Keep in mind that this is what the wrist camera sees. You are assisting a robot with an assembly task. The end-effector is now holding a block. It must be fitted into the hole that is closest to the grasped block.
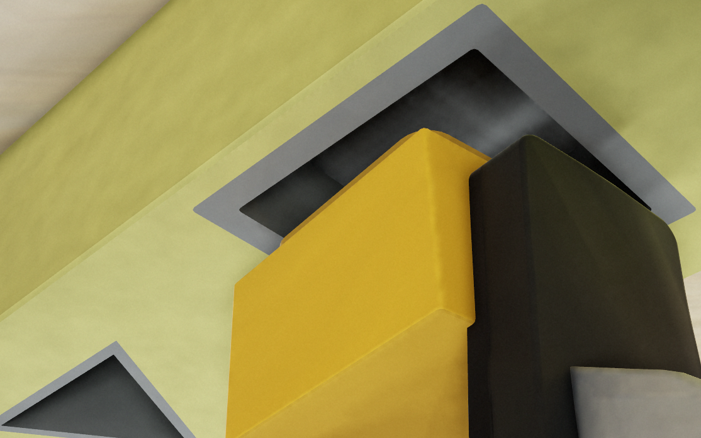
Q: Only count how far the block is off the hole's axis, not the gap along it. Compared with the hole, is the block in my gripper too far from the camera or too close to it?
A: It's too far from the camera.
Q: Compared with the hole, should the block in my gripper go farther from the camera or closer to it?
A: It should go closer to the camera.
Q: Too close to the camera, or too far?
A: Too far.
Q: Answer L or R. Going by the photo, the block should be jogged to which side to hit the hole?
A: R
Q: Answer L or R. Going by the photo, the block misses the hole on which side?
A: L
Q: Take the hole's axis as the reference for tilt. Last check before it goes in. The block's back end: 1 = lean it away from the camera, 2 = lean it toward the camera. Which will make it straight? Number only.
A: 2
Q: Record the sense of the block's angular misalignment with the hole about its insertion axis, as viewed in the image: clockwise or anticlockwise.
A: anticlockwise
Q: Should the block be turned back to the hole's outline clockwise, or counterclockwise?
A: clockwise
